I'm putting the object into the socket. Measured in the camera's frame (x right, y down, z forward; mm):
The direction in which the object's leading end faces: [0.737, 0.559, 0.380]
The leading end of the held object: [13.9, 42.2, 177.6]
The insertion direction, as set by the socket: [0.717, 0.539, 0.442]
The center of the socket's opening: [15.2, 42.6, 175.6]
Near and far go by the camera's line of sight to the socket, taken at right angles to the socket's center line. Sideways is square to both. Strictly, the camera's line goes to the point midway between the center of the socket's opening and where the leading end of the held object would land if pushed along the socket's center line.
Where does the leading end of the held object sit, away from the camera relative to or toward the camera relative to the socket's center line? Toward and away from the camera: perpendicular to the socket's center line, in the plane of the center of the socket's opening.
away

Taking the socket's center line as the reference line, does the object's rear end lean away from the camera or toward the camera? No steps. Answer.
away

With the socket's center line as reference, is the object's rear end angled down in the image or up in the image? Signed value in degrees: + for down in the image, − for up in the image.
-0.9
